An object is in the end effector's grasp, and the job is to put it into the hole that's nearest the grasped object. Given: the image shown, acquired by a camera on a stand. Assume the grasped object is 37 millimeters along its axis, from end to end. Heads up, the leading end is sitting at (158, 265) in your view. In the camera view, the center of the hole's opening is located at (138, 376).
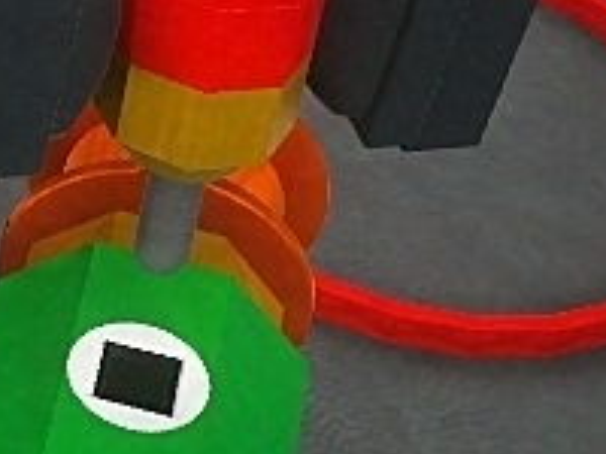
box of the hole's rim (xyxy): [96, 340, 179, 412]
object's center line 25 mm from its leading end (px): (207, 34)
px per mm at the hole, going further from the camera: 8.1
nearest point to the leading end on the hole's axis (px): (162, 289)
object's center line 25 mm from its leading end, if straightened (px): (214, 58)
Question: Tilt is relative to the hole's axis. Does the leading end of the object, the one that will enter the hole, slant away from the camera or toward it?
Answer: toward
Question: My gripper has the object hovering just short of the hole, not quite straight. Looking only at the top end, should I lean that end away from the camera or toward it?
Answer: Toward the camera.
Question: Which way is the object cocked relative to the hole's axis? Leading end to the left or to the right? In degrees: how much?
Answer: right, 2.5°
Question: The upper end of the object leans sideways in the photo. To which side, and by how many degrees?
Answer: Left, 2.5°
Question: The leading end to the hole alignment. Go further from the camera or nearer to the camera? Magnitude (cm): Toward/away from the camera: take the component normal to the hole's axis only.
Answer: nearer, 0.28 cm
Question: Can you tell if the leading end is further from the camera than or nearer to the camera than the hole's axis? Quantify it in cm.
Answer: further, 0.28 cm
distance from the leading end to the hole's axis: 0.29 cm
